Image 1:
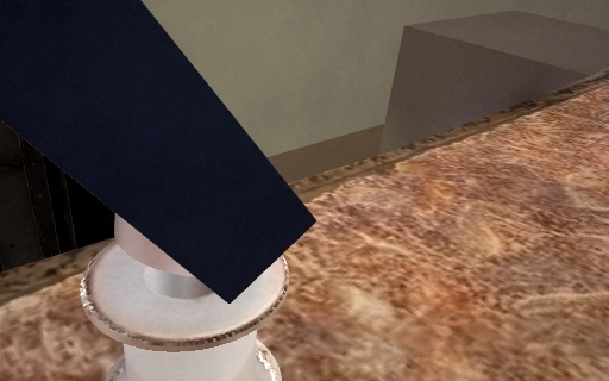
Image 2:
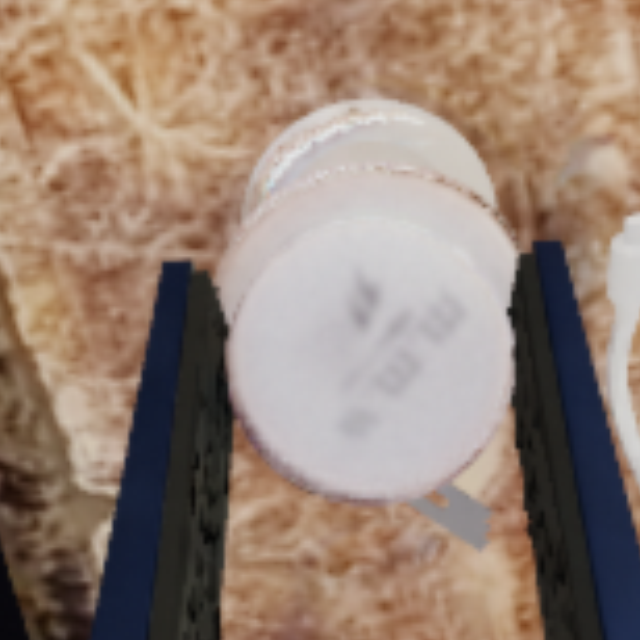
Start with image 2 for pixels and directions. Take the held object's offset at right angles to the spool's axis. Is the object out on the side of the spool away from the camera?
No
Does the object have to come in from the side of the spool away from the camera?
No
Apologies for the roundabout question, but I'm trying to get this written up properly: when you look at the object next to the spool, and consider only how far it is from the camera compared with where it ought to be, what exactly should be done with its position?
Move it farther from the camera
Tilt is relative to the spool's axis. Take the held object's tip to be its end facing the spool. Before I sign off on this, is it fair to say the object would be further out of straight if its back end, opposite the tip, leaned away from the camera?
No
